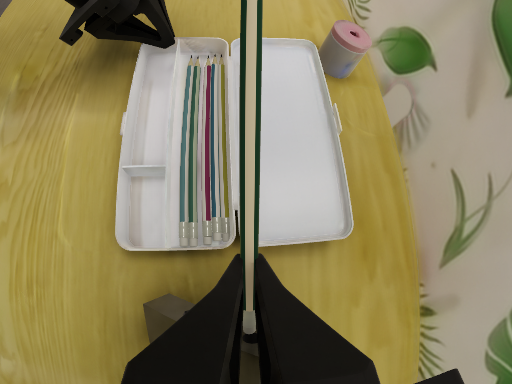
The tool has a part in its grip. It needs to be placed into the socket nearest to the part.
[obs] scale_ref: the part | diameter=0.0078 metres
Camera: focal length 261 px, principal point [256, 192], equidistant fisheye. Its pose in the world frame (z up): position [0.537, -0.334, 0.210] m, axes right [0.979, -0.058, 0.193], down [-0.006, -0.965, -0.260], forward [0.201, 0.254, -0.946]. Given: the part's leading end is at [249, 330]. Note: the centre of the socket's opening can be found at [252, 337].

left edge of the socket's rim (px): [242, 337]
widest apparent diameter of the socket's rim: 20 px
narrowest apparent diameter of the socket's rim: 11 px
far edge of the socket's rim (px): [252, 332]
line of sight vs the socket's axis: 54°
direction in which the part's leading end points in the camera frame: [-0.01, 0.94, 0.34]
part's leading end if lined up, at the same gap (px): [252, 333]
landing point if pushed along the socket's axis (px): [249, 335]
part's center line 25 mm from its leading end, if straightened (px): [249, 288]
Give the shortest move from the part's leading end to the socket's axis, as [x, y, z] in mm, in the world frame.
[1.0, -0.9, 2.8]
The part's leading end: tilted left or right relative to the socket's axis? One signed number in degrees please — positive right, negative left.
0
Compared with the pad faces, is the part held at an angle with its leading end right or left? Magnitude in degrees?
0°
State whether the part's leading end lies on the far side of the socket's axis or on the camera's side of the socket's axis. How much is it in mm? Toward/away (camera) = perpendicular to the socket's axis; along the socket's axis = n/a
2.7 mm to the far side
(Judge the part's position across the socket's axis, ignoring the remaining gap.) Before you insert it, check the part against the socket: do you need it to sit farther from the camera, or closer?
Closer
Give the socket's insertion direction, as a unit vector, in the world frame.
[0.00, -0.95, -0.32]
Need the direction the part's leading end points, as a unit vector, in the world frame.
[0.05, -0.82, -0.57]
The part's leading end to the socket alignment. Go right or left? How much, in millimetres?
1.5 mm right
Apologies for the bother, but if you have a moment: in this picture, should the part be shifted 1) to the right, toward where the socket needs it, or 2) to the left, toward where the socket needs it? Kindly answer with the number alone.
1
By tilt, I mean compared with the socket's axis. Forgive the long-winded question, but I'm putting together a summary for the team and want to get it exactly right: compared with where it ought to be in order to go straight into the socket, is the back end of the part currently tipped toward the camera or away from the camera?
Toward
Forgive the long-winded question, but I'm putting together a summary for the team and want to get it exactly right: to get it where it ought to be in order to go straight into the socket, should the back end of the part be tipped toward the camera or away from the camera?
Away
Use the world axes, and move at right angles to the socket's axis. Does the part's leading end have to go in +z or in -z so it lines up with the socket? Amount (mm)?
2.8 mm +z
